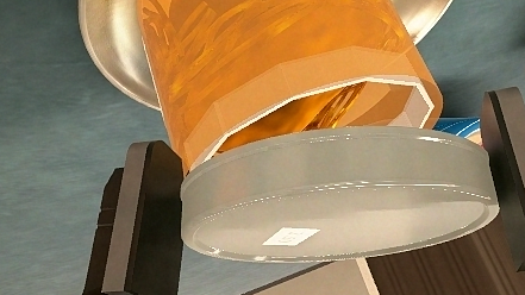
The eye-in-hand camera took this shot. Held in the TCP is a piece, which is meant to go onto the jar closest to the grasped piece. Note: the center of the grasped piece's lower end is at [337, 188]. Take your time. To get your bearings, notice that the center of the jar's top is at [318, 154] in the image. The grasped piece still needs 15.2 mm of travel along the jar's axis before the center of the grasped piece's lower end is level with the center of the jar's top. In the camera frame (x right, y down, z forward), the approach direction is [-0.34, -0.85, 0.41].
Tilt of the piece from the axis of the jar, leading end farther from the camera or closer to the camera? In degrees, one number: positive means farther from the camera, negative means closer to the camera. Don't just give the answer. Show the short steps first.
Leading end at [337, 188]
10 mm back along its center line: [340, 223]
If it were straight, that would be at [349, 221]
The difference has a component of 0.0 px farther from the camera
At about 0.92 px/mm, that's 0.0 / 0.92 = 0.0 mm
Its tail end leans asin(0.0 / 10) = 0° that way
So: 0
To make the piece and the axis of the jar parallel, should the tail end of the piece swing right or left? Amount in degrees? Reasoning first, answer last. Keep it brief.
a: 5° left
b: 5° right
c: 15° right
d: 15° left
Leading end at [337, 188]
10 mm back along its center line: [340, 223]
If it were straight, that would be at [349, 221]
The difference has a component of 9.5 px left
At about 3.64 px/mm, that's 9.5 / 3.64 = 2.6 mm
Its tail end leans asin(2.6 / 10) = 15° that way, so its leading end points right
So: c
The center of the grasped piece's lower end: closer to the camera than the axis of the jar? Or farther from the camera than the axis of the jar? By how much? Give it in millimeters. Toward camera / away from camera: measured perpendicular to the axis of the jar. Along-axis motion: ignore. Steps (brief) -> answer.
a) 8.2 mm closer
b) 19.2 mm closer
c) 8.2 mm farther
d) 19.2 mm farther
Leading end at [337, 188], jar at [318, 154]
Gap along the axis ≈ 15.2 mm
Pushed straight on, it lands at [319, 142]
Its miss has a component of 10.6 px closer to the camera
Scale that way ≈ 1.3 px/mm
Offset = 10.6 / 1.3 = 8.2 mm
So: a
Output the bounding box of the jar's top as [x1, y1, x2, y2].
[192, 80, 433, 209]
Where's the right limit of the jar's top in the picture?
[434, 109]
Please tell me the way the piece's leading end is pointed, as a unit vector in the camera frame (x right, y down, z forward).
[-0.08, -0.91, 0.40]
